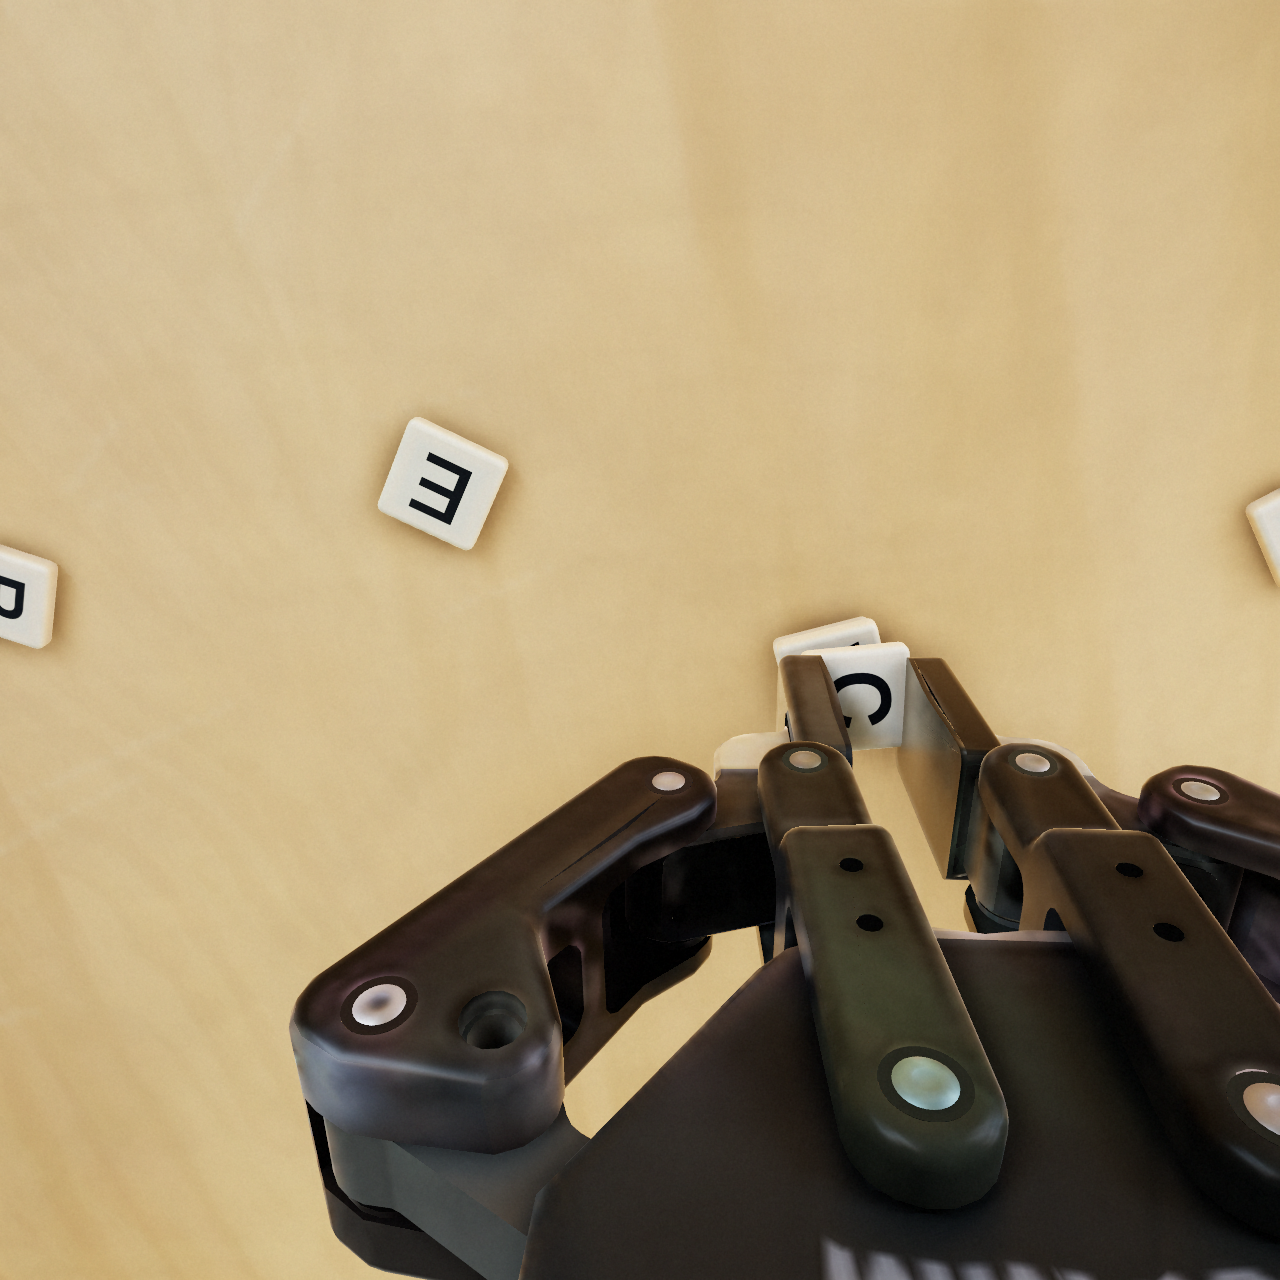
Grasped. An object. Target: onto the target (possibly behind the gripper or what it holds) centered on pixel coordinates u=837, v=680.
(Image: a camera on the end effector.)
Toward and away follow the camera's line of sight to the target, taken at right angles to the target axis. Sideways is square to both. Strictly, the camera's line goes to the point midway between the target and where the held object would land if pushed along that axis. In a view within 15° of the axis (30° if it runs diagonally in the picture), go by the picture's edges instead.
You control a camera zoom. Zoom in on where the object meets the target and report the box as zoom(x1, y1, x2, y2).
zoom(720, 590, 940, 810)
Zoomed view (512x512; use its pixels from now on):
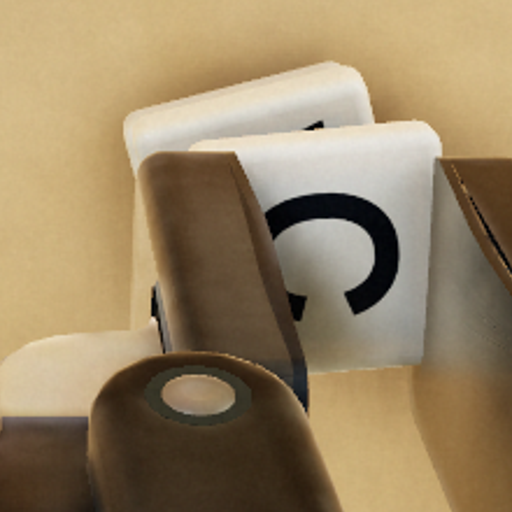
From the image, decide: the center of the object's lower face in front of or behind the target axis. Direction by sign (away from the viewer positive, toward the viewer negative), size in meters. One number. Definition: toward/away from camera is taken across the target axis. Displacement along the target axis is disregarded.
-0.0003
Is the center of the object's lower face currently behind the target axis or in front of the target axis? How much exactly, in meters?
0.0003 m in front
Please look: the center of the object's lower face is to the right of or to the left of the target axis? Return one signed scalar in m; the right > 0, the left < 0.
0.0022
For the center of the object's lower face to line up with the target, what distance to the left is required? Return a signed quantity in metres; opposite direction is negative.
0.0022
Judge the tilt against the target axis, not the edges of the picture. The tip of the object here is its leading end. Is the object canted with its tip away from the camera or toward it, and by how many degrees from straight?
Tip away from the camera, 9°
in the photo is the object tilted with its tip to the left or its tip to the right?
left
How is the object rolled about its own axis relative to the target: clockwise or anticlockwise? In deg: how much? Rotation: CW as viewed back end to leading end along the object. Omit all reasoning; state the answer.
10° clockwise
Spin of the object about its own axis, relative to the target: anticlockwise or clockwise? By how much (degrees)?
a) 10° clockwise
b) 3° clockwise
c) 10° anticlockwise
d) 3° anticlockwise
a
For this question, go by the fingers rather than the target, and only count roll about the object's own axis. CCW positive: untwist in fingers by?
-6°
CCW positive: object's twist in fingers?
+6°
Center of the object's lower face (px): (313, 243)
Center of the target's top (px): (272, 210)
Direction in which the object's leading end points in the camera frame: [0.05, -0.26, 0.96]
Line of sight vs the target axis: 29°
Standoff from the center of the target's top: 0.0076 m
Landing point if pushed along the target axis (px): (298, 198)
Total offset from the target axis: 0.0022 m
